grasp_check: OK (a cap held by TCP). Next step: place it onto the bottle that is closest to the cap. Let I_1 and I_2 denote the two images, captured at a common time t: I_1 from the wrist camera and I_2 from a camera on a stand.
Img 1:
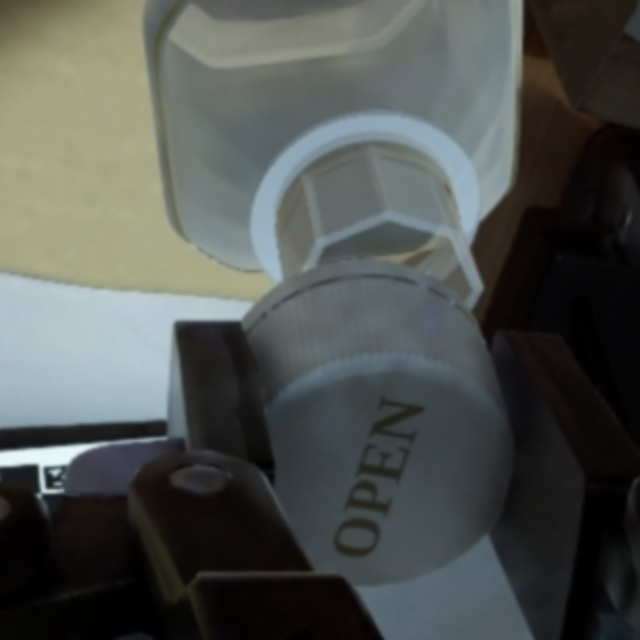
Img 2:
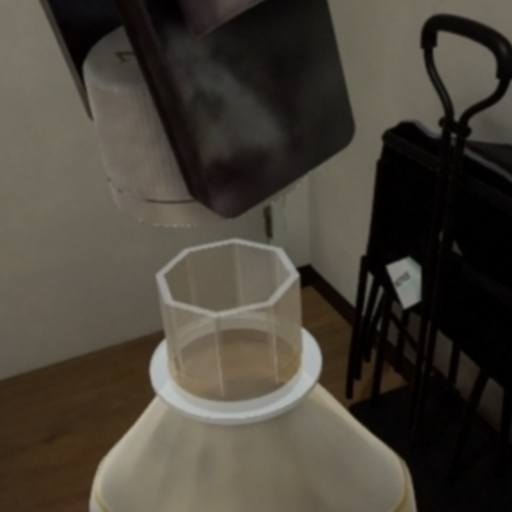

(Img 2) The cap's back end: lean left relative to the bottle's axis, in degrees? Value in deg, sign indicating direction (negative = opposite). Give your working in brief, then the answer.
Leading end at [212, 169]
10 mm back along its center line: [199, 109]
If it were straight, that would be at [205, 106]
The difference has a component of 6.8 px left
At about 6.97 px/mm, that's 6.8 / 6.97 = 1.0 mm
Its back end leans asin(1.0 / 10) = 6° that way, so its leading end points right
=> 6
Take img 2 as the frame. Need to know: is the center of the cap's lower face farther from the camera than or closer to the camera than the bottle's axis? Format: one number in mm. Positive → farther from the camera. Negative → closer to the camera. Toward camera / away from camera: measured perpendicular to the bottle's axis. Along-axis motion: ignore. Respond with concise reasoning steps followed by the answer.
Img 2: leading end at [212, 169], bottle at [225, 274]
Img 1: leading end at [352, 378], bottle at [385, 294]
Let g be the gap along the axis, d the offset away from img 2's camera, and s the offset to the right in img 2
s ≈ -0.3 mm
In img 2 it looks 16.1 mm out along the axis: 0.85 g + 0.53 d = 16.1
In img 1 it looks -6.2 mm across the axis (right is positive): 0.67 d - 0.74 s = -6.2
Solving: g = 24.9 mm, d = -9.6 mm
=> -9.6
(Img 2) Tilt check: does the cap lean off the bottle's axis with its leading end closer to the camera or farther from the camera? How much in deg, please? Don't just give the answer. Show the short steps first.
Leading end at [212, 169]
10 mm back along its center line: [199, 109]
If it were straight, that would be at [205, 106]
The difference has a component of 1.7 px closer to the camera
At about 2.43 px/mm, that's 1.7 / 2.43 = 0.7 mm
Its back end leans asin(0.7 / 10) = 4° that way, so its leading end points farther from the camera
=> farther, 4°
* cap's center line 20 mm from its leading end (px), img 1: [376, 472]
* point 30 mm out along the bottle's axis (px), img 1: [423, 437]
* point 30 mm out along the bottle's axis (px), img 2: [208, 115]
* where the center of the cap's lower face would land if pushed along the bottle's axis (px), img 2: [226, 305]
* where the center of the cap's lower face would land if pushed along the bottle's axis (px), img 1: [327, 262]
